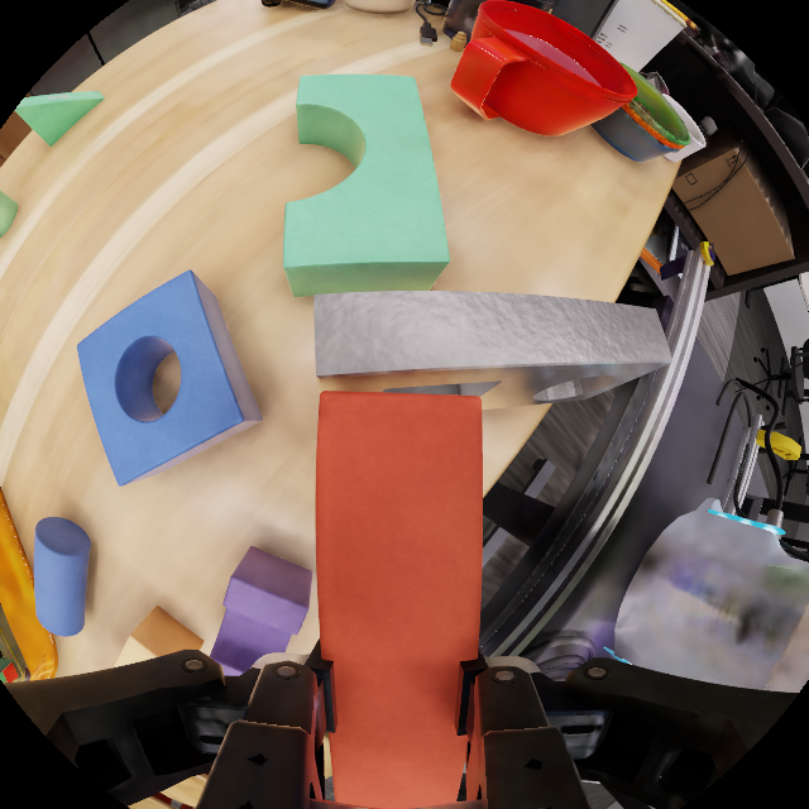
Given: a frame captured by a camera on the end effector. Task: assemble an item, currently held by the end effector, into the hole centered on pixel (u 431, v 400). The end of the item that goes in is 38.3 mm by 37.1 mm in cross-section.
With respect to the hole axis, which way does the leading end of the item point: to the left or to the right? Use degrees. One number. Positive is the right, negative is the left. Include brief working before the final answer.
Leading end at (399, 408)
50 mm back along its center line: (395, 588)
If it were straight, that would be at (422, 587)
The difference has a component of 26.1 px to the left
At about 3.68 px/mm, that's 26.1 / 3.68 = 7.1 mm
Its back end leans asin(7.1 / 50) = 8° that way, so its leading end points to the right
Answer: 8
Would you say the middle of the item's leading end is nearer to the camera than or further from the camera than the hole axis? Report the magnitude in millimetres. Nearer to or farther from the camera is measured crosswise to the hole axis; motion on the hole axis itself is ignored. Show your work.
Leading end at (399, 408), hole at (431, 400)
Gap along the axis ≈ 6.6 mm
Pushed straight in, it lands at (396, 385)
Its miss has a component of 19.5 px nearer to the camera
Scale that way ≈ 0.76 px/mm
Offset = 19.5 / 0.76 = 25.7 mm
Answer: nearer, 25.7 mm
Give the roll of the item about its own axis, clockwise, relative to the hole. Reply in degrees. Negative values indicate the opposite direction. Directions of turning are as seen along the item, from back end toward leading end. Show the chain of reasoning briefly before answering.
Across its leading end, its midline runs from (333, 406) to (466, 409)
Matched to the hole, that would run from (332, 404) to (463, 411)
So it's rolled about 8° anticlockwise
Answer: -8
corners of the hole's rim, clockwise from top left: (383, 388), (503, 380), (463, 408), (372, 416)
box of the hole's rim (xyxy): [372, 380, 503, 416]
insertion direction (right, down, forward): [-0.12, -0.97, 0.21]
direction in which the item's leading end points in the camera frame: [0.02, -0.98, 0.21]
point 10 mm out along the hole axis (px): (434, 428)
